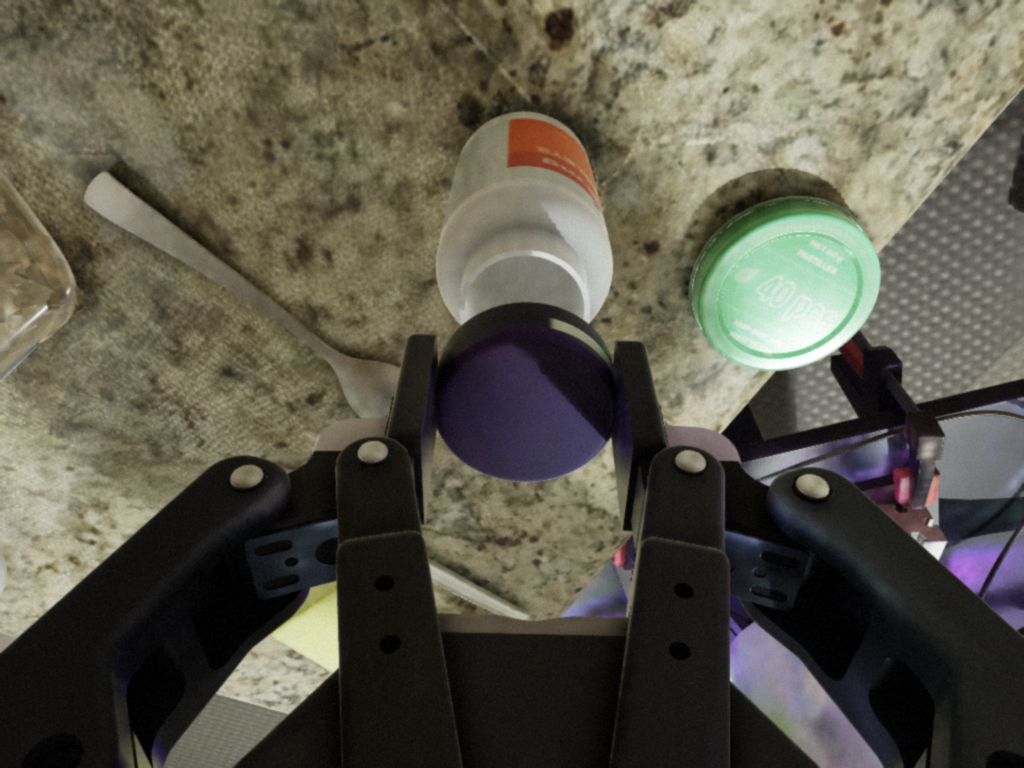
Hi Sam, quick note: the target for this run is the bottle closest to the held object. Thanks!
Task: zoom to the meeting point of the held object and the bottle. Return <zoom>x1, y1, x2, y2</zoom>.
<zoom>340, 170, 690, 520</zoom>
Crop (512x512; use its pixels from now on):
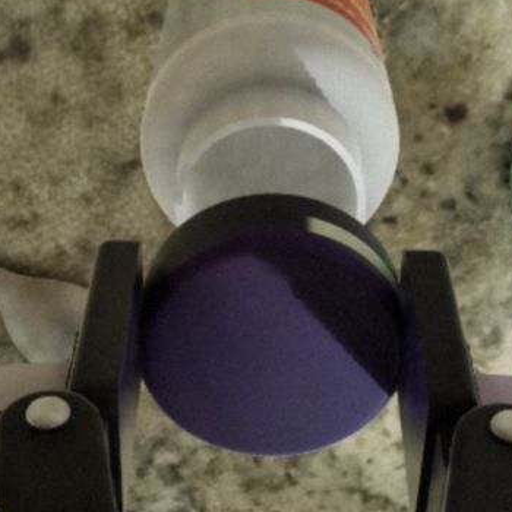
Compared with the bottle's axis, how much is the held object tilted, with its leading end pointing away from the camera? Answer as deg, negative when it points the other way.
-0.3
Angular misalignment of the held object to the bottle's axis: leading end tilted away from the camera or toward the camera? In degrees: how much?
toward, 0.3°
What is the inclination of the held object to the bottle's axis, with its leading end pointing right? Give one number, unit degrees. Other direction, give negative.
0.0
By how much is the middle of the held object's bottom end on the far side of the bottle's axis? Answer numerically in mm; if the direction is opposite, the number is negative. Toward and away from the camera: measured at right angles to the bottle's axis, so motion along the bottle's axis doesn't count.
2.0
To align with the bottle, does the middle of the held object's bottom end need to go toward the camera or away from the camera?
toward
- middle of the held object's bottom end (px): [271, 304]
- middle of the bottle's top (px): [270, 205]
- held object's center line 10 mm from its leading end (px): [271, 342]
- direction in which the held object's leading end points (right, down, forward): [0.01, -0.57, 0.82]
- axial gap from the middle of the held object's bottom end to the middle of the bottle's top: 28.4 mm
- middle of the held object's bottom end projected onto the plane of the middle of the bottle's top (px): [270, 215]
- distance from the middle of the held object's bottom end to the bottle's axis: 2.0 mm
